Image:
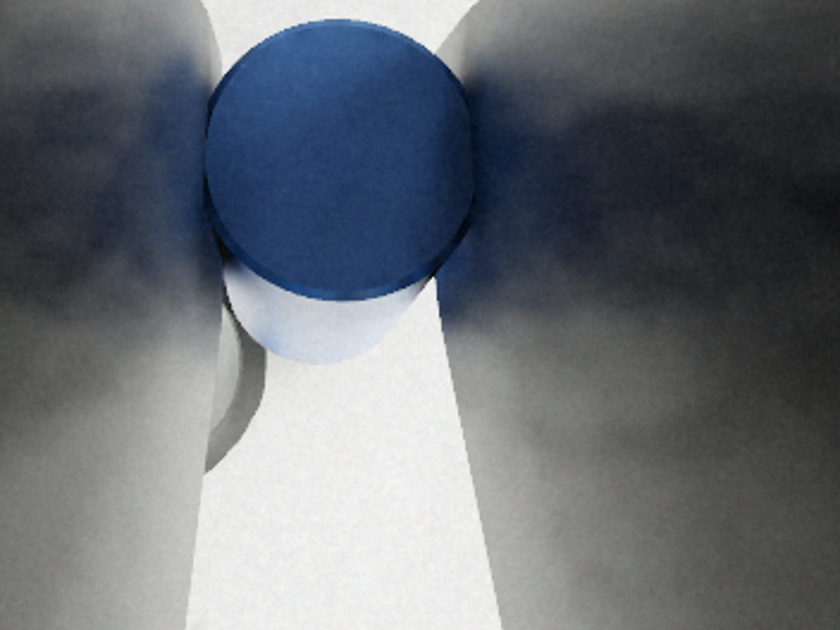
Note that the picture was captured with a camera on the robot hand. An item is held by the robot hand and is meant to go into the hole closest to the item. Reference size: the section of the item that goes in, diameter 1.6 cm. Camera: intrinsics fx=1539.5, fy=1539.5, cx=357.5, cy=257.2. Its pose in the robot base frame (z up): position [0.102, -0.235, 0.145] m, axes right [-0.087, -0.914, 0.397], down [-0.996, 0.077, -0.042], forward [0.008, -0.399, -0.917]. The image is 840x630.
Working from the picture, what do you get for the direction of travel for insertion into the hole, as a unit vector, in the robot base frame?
[0.00, 0.00, -1.00]
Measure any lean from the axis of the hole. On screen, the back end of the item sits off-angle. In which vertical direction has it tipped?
Up
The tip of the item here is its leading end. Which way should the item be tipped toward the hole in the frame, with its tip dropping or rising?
rising
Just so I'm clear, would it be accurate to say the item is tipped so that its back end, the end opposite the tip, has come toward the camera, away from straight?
Yes
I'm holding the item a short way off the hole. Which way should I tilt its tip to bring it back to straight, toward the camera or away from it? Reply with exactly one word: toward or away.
toward
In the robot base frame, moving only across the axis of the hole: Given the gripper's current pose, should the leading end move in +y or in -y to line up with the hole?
+y
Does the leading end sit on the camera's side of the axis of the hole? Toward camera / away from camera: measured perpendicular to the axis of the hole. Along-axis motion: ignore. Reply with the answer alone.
no
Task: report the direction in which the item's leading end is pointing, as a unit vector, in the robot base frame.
[-0.12, -0.34, -0.93]
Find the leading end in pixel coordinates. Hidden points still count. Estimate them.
[318, 274]
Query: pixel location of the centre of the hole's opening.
[149, 363]
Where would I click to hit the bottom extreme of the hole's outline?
[150, 463]
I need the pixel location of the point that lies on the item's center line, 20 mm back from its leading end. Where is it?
[325, 239]
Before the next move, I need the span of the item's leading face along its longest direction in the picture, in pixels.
183
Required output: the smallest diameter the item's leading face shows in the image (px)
180
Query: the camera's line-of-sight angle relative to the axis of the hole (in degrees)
16
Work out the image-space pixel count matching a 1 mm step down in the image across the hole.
11.5
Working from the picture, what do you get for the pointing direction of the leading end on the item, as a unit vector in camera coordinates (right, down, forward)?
[-0.05, 0.14, 0.99]
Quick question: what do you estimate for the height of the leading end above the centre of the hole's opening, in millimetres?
5.6
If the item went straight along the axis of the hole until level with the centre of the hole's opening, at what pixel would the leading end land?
[295, 276]
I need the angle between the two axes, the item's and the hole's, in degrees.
21
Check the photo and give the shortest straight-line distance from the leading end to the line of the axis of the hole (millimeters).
15.6
